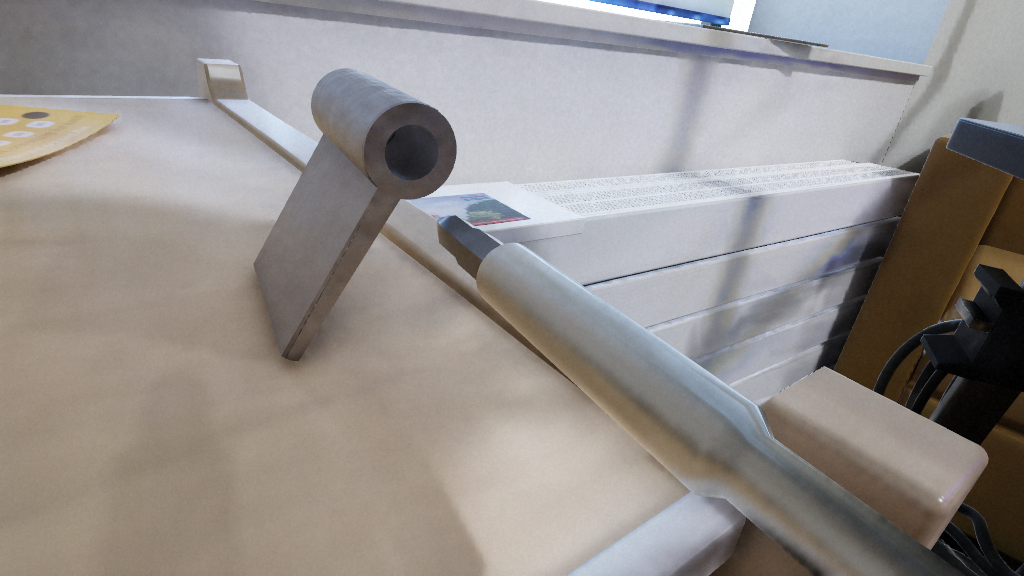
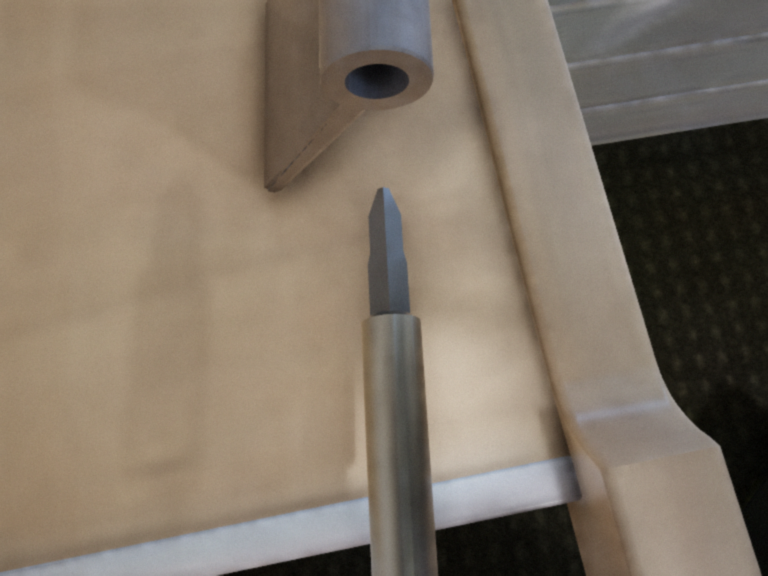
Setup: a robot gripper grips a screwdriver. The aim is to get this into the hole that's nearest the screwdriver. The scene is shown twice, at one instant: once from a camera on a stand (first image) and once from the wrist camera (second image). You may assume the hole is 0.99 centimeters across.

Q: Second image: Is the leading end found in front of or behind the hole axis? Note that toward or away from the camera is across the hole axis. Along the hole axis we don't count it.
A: behind
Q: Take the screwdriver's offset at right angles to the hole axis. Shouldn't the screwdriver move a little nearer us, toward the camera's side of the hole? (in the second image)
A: Yes
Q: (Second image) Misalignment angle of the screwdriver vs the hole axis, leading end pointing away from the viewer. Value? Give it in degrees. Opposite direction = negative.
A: +2
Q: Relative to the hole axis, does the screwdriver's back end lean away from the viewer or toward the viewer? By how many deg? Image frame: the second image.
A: toward, 2°
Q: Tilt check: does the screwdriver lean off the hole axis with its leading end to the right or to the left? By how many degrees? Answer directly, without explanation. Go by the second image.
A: left, 1°
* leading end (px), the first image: (441, 222)
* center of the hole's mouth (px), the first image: (412, 153)
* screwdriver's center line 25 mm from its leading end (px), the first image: (518, 284)
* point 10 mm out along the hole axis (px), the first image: (433, 168)
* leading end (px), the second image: (383, 189)
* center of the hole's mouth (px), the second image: (376, 82)
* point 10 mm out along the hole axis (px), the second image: (379, 141)
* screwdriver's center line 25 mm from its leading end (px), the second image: (391, 344)
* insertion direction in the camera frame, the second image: [-0.04, -0.95, 0.30]
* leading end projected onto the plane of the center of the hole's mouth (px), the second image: (380, 107)
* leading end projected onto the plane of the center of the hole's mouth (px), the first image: (411, 195)
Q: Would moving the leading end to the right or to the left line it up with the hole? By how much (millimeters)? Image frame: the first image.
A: right, 0.8 mm
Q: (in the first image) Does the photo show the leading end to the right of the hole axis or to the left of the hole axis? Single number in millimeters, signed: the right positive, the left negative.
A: -0.8
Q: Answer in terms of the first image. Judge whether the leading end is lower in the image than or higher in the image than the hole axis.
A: lower
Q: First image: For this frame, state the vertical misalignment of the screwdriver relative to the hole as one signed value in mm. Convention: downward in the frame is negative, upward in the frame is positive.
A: -7.8 mm
